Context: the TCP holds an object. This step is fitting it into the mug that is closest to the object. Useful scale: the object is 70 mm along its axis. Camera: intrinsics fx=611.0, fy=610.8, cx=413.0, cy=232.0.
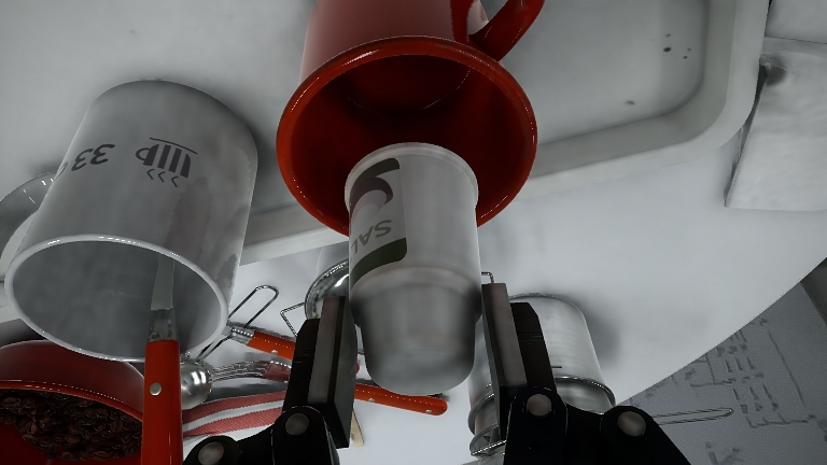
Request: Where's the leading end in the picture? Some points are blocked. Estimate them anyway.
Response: [411, 192]

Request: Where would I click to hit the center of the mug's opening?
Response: [408, 161]

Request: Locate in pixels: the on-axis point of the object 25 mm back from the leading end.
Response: [414, 248]

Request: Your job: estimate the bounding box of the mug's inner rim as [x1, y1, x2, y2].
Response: [290, 55, 523, 241]

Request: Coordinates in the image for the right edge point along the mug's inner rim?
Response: [525, 150]

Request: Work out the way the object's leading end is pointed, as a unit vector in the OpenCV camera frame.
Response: [-0.04, -0.74, 0.67]

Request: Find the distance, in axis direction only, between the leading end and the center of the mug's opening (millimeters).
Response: 12.6

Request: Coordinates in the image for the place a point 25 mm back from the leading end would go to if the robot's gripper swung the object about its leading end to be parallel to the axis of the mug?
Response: [416, 245]

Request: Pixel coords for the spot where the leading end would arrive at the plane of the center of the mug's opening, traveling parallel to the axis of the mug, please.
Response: [409, 168]

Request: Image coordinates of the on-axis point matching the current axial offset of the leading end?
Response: [410, 184]

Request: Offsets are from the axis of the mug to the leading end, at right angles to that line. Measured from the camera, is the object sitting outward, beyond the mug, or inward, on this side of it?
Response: Outward

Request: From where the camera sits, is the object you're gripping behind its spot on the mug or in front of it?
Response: Behind

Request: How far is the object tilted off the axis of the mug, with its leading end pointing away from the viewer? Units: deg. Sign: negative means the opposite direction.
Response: -2.3

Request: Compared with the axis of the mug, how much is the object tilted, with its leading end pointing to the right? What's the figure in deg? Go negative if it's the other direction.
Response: 1.6
